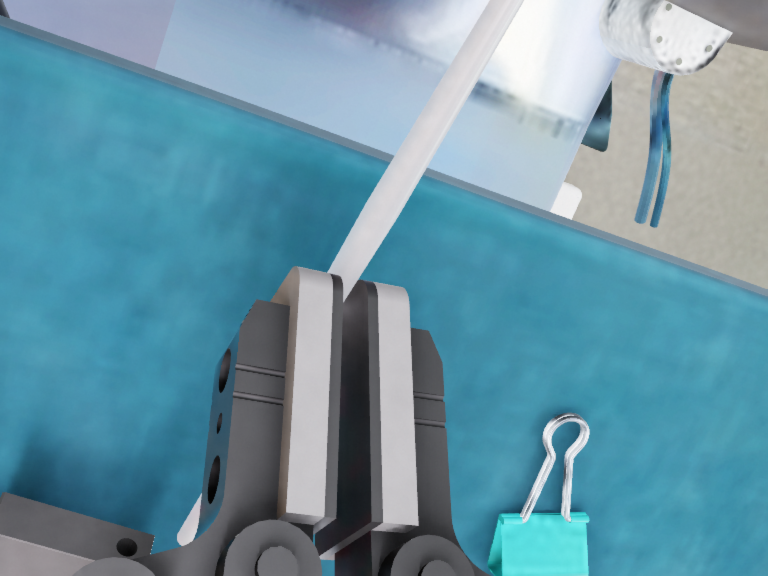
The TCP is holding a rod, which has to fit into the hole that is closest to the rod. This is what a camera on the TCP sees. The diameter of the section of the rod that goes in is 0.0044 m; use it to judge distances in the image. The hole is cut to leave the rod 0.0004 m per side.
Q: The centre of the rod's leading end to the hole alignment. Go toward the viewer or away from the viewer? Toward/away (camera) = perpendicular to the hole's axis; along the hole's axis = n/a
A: away

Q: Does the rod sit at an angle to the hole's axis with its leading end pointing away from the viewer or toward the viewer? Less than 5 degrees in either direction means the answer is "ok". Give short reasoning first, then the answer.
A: Leading end at (185, 538)
50 mm back along its center line: (246, 437)
If it were straight, that would be at (265, 399)
The difference has a component of 38.0 px toward the viewer
At about 3.61 px/mm, that's 38.0 / 3.61 = 10.5 mm
Its back end leans asin(10.5 / 50) = 12° that way, so its leading end points away from the viewer
Answer: away

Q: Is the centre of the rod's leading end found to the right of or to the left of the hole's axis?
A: right
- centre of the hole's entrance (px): (126, 547)
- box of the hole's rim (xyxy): [116, 538, 137, 556]
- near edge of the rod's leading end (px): (181, 547)
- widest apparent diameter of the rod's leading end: 19 px
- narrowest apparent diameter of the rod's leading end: 18 px
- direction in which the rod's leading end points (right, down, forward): [-0.39, 0.59, 0.71]
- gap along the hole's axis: 23.2 mm
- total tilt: 12 degrees
